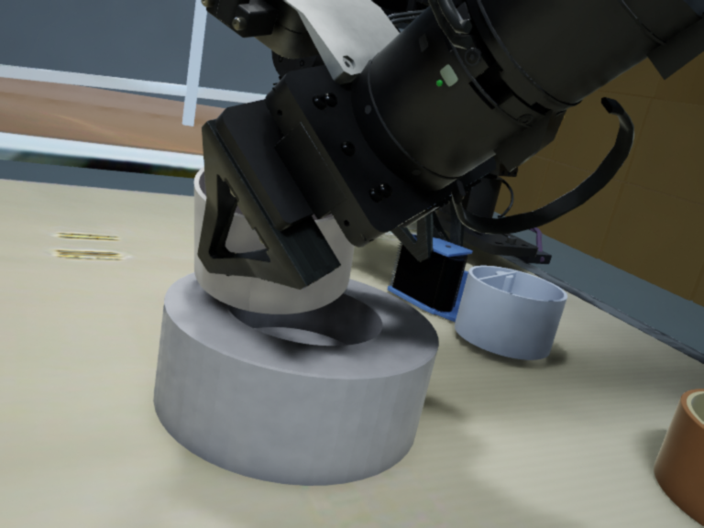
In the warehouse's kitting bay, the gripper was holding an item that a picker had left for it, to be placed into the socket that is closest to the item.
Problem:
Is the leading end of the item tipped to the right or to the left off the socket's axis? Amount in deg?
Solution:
Right, 4 degrees
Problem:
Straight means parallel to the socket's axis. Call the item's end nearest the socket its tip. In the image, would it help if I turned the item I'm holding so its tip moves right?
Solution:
No
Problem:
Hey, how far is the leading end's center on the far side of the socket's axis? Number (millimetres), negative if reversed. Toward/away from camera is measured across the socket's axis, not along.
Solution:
12.0
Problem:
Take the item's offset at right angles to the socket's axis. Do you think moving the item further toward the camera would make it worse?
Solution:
No
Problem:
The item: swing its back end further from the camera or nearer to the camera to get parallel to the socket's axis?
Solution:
Further
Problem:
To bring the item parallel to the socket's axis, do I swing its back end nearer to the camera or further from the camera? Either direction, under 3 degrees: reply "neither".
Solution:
Further
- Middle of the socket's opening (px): x=305, y=310
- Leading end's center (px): x=273, y=268
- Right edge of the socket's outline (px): x=382, y=322
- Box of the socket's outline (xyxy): [226, 281, 382, 345]
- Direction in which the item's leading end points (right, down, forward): [-0.13, 0.85, 0.51]
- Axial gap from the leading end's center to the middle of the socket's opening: 15.1 mm
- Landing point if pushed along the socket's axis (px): x=269, y=295
